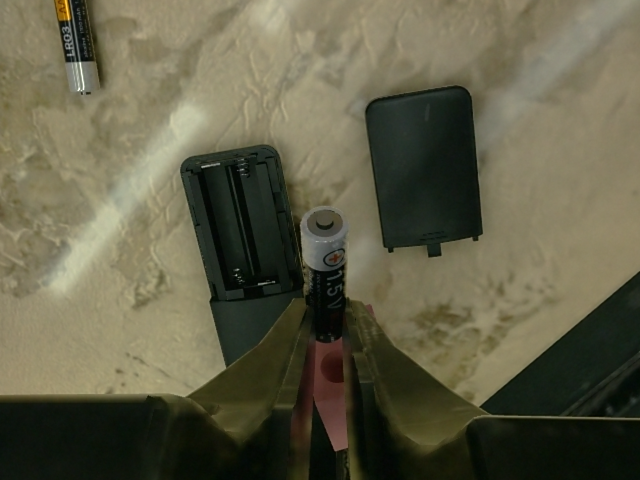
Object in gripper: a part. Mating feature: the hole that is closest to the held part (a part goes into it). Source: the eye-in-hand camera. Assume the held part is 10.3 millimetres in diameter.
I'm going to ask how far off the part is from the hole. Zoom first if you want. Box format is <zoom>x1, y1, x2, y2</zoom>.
<zoom>190, 220, 410, 440</zoom>
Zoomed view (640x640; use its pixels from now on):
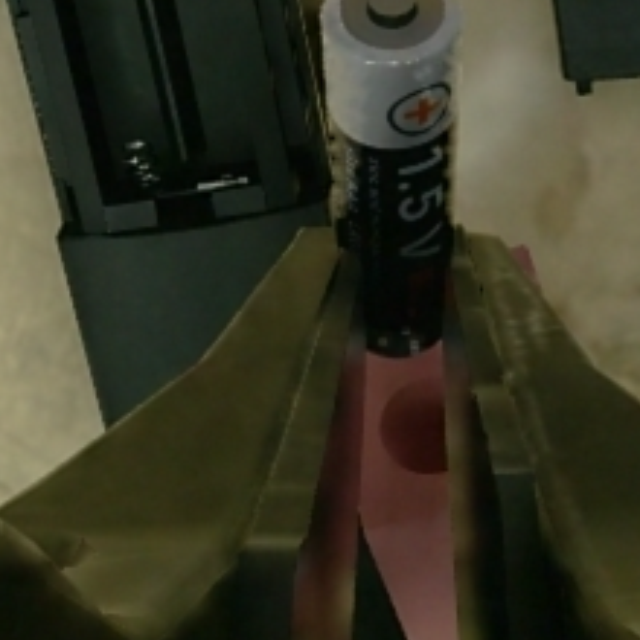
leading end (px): (396, 312)
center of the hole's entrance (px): (431, 424)
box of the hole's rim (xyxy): [379, 377, 484, 473]
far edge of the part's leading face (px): (383, 265)
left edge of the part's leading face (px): (342, 324)
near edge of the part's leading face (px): (410, 360)
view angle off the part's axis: 30 deg
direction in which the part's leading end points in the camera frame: [0.02, 0.63, 0.78]
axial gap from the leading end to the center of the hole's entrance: 23.1 mm
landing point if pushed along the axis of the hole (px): (431, 427)

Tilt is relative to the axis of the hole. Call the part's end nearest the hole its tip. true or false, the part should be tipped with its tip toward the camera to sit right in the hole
true

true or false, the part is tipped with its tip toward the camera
false

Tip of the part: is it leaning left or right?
Left.

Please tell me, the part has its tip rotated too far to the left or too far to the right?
Too far to the left.

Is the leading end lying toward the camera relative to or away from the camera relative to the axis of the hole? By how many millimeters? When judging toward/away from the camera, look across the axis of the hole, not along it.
0.3 mm toward

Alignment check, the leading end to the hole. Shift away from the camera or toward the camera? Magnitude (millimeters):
0.3 mm away
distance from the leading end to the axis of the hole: 0.3 mm
